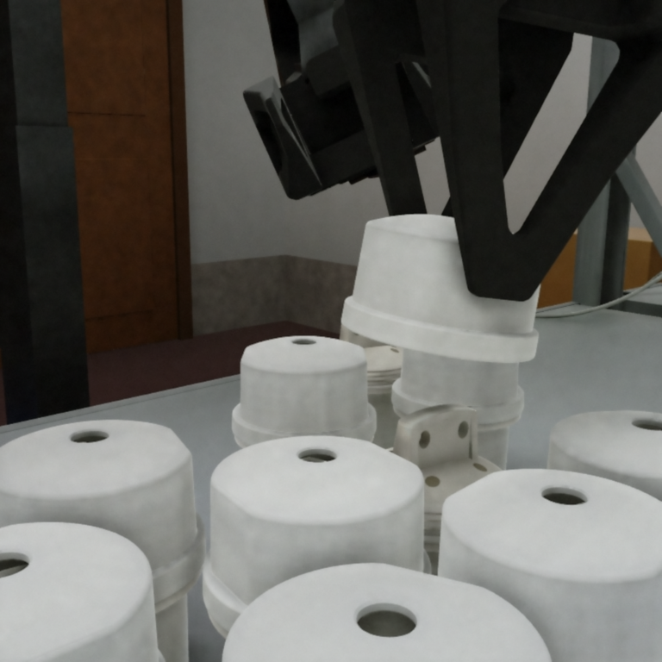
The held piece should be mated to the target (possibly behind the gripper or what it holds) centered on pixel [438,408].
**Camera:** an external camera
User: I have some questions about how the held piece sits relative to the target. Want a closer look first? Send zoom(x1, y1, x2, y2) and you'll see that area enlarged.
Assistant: zoom(260, 140, 590, 470)
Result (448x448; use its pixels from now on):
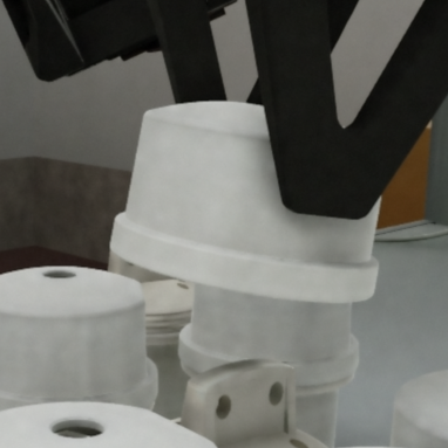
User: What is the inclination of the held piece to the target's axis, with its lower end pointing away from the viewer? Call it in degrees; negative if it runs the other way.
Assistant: -4
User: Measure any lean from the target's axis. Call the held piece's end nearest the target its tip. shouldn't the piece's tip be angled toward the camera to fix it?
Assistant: no
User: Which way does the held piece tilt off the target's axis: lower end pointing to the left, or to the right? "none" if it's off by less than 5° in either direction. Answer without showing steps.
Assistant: left
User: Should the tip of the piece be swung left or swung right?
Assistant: It should be swung right.
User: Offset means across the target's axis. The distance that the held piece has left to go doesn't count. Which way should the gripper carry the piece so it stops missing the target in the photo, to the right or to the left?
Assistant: It should carry it to the right.
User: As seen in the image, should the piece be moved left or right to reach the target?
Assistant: Right
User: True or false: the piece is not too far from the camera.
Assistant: True
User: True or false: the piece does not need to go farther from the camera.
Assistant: False
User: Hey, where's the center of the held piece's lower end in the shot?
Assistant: (239, 268)
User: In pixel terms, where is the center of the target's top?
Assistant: (243, 365)
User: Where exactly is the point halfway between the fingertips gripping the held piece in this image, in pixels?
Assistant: (270, 196)
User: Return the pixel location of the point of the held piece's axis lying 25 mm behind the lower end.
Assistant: (263, 139)
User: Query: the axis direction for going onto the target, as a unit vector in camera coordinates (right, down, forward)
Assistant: [-0.01, 0.98, 0.22]
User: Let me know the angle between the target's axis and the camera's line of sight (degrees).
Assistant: 72°
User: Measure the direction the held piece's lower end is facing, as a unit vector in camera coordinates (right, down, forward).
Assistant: [-0.15, 0.97, 0.18]
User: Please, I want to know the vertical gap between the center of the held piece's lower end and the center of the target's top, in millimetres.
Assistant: 20.3 mm
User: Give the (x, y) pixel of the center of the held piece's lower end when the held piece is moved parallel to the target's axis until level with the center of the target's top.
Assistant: (235, 369)
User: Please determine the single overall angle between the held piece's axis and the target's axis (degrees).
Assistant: 9°
